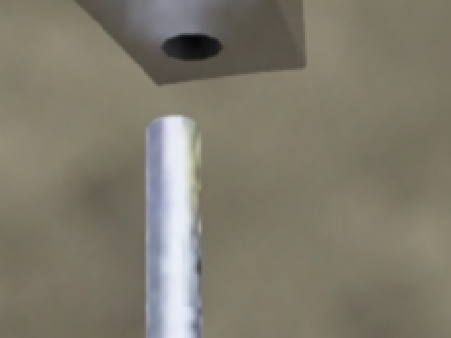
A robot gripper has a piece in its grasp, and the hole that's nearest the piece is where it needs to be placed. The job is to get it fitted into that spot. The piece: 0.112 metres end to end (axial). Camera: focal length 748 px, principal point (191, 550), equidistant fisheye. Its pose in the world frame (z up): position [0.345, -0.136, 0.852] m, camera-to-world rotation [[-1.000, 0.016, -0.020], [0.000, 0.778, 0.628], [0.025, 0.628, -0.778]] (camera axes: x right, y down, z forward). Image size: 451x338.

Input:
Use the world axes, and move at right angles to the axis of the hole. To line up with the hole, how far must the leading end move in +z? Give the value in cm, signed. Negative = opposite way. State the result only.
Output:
+0.3
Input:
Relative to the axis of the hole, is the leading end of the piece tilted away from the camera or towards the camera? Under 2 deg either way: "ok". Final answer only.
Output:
ok
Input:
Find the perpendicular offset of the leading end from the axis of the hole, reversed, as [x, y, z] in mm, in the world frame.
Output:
[-2.2, -1.9, 3.5]
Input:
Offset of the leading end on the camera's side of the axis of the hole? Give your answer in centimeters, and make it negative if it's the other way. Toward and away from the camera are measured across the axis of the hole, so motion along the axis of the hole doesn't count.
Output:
-0.4
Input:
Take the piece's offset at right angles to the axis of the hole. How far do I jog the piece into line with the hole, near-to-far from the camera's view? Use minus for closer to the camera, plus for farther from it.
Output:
-4 mm
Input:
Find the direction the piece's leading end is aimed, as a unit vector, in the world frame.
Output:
[0.00, -0.89, -0.46]
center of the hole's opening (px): (191, 47)
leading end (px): (173, 123)
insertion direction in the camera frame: [-0.01, -0.98, -0.19]
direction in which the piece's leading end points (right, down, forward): [-0.01, -0.98, -0.20]
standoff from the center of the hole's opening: 0.8 cm
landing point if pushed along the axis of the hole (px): (172, 62)
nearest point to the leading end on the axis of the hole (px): (192, 111)
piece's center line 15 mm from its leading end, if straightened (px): (174, 244)
